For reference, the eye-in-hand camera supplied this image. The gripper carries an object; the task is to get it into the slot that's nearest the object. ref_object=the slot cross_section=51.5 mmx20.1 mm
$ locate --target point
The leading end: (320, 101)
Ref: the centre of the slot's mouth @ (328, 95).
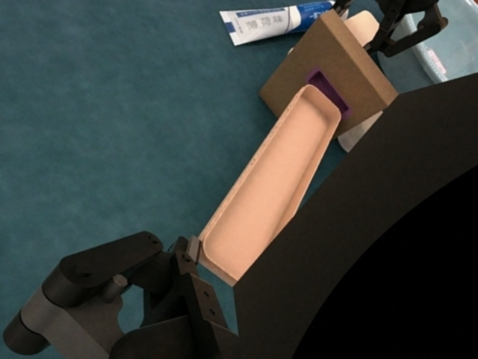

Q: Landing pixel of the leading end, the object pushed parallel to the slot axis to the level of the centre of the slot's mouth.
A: (327, 96)

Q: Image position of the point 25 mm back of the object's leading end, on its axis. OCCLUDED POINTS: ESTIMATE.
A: (312, 115)

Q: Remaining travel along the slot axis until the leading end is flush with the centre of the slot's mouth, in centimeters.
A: 1.2 cm

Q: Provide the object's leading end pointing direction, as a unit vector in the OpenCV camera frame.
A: [0.48, -0.70, 0.53]

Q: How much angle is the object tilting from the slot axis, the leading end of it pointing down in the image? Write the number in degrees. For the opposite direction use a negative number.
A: -14

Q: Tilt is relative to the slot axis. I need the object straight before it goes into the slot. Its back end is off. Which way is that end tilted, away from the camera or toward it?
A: Toward the camera.

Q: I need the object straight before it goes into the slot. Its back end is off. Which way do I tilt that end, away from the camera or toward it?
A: Away from the camera.

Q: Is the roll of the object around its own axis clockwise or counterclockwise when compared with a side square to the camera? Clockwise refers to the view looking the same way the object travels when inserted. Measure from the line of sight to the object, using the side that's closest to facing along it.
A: Clockwise

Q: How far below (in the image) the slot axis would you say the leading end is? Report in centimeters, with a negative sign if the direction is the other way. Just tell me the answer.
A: +0.1

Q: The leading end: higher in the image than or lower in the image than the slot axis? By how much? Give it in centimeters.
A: 0.1 cm lower

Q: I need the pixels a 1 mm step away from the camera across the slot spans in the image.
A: 0.8
